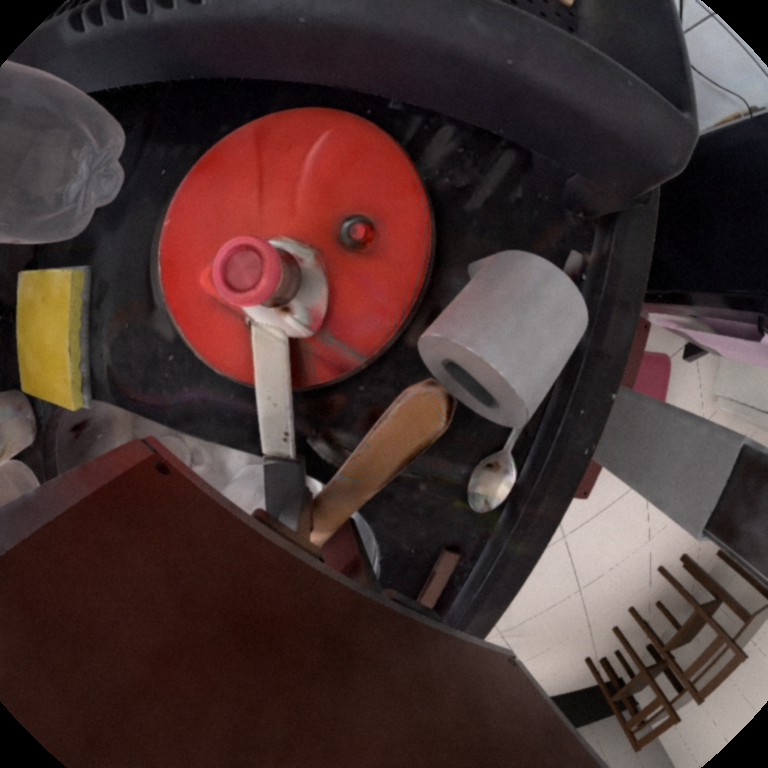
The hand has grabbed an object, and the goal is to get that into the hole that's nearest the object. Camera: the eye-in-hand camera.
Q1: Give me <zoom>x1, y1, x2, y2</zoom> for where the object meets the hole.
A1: <zoom>270, 300, 530, 560</zoom>
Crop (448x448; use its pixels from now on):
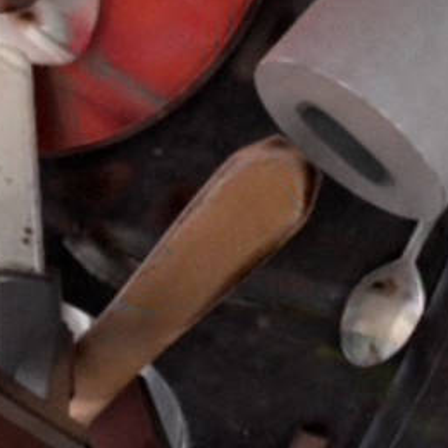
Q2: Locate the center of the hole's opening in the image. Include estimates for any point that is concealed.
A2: (344, 145)
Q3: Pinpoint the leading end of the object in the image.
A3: (301, 152)
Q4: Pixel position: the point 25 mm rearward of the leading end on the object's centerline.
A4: (240, 219)
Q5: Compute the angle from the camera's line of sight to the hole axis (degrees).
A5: 70
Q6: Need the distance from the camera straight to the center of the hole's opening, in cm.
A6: 15.4 cm
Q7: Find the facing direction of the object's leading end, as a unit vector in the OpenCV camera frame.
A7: [0.67, -0.74, -0.07]
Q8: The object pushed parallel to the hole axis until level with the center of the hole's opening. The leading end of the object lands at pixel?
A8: (313, 137)
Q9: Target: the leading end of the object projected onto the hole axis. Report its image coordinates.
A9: (331, 161)
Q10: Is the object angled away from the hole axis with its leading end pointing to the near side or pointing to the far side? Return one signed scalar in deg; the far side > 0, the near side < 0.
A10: -14
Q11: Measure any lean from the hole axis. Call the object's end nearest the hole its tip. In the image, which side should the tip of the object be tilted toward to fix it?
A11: Left
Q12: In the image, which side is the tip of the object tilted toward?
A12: Right
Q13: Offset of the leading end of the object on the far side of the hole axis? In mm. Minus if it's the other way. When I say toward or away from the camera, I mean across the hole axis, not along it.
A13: 10.8
